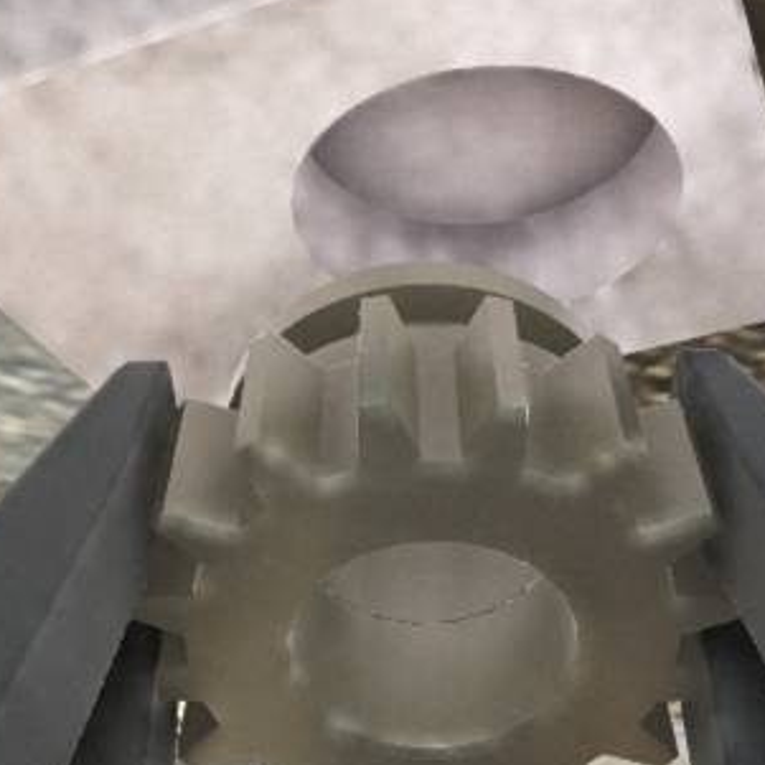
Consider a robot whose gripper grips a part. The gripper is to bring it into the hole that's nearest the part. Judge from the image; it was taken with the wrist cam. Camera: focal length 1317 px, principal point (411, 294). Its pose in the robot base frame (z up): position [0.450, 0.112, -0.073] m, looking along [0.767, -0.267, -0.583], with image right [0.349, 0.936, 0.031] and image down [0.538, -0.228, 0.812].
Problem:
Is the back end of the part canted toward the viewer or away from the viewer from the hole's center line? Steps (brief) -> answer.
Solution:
If it were straight, the part would be seen about 60° from end-on
It's seen about 38° from end-on
Its back end leans 60 - 38 = 22° toward the viewer, so its leading end points away from the viewer
Answer: Toward

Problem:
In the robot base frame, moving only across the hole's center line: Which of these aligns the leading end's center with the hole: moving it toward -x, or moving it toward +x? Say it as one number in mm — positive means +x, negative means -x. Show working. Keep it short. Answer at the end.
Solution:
Move to the right ≈ 5.9 mm, along [0.29, 0.96, 0.00]
Move away from the viewer ≈ -6.3 mm, along [0.96, -0.29, 0.00]
x: 5.9 × 0.29 + -6.3 × 0.96 = -4.3 mm
Answer: -4.3

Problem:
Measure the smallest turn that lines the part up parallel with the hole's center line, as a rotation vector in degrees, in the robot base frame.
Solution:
[7, 21, 0]

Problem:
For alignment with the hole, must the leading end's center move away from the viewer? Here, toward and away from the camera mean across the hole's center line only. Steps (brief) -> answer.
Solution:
Leading end at (424, 430), hole at (486, 206)
Gap along the axis ≈ 16.3 mm
Pushed straight in, it lands at (417, 259)
Its miss has a component of 48.4 px away from the viewer
Scale that way ≈ 7.63 px/mm
Offset = 48.4 / 7.63 = 6.3 mm
Answer: No

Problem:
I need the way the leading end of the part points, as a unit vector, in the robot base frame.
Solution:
[0.35, -0.12, -0.93]

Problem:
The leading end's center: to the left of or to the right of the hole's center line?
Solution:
Left

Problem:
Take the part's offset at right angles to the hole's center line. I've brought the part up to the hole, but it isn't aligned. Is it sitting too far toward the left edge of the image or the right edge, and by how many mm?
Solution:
The left edge, 5.9 mm

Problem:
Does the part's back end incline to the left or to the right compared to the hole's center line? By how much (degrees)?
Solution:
1° right

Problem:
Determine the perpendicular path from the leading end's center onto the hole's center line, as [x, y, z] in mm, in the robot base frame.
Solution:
[-4.4, 7.5, 0.0]

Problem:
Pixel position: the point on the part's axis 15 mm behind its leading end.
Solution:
(430, 570)

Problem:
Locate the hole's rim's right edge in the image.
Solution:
(682, 193)

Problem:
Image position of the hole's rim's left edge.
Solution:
(292, 218)

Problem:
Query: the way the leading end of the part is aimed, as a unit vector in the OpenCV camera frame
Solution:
[-0.02, -0.54, 0.84]

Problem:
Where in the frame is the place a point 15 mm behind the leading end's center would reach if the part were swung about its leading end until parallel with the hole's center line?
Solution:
(432, 618)
